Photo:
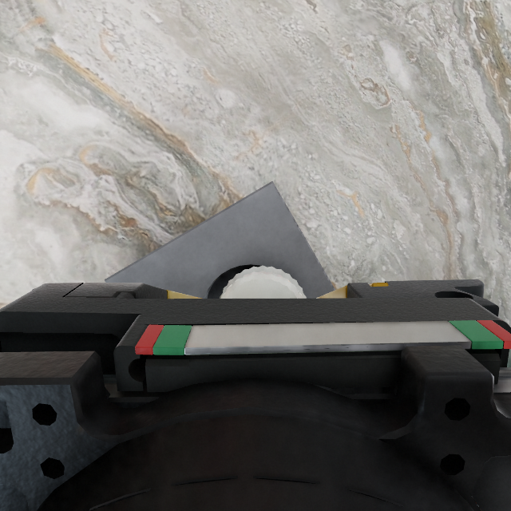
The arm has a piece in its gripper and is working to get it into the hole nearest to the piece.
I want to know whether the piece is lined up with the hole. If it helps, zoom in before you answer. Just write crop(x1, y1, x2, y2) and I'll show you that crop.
crop(140, 170, 360, 390)
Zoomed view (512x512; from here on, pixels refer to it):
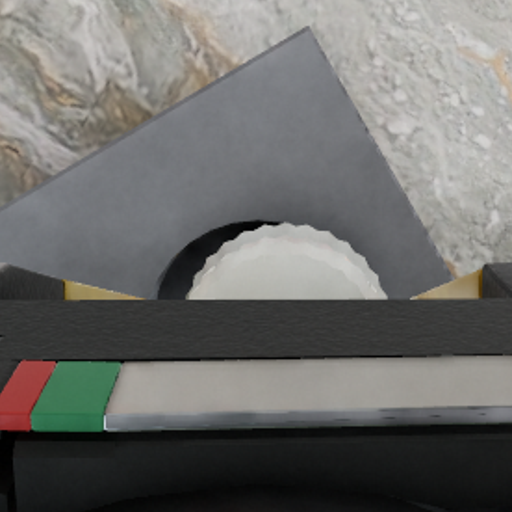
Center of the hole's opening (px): [258, 335]
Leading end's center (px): [286, 327]
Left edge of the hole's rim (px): [143, 335]
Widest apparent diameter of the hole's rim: 231 px
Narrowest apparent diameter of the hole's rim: 227 px
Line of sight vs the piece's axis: 8.9°
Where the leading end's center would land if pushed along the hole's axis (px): [286, 326]
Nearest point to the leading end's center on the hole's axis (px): [257, 336]

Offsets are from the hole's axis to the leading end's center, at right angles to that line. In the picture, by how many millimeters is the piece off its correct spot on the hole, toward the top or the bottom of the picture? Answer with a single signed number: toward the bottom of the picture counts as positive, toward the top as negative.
-2 mm

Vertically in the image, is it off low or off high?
High

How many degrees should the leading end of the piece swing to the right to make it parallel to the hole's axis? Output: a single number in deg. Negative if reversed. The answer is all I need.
-1.0
